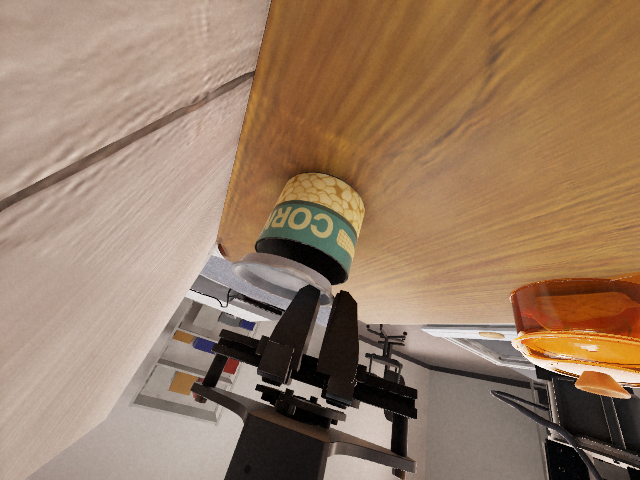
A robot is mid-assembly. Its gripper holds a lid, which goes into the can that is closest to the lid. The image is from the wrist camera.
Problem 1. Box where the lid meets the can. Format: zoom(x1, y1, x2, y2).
zoom(210, 150, 420, 360)
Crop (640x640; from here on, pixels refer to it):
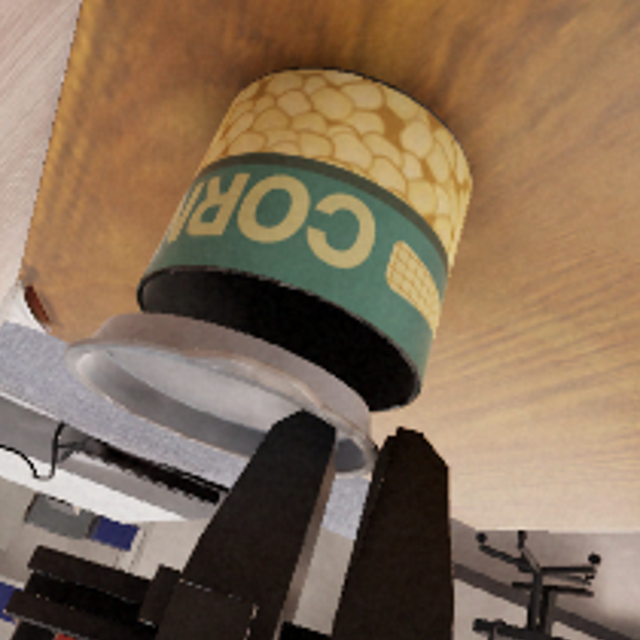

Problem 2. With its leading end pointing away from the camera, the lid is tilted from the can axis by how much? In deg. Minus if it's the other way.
-1

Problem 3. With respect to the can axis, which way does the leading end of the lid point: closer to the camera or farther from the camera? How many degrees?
closer, 1 degree

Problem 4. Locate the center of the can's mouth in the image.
(276, 350)

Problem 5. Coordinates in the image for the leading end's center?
(236, 381)

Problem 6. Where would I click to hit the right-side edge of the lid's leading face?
(367, 428)

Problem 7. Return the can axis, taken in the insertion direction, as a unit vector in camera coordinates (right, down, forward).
[0.29, -0.83, 0.48]

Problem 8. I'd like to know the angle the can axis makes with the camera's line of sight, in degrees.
69 degrees

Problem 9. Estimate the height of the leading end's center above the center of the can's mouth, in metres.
0.0100 m

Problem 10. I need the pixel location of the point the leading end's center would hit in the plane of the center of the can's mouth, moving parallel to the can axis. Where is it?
(252, 340)

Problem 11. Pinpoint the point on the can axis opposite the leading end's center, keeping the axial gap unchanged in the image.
(260, 391)
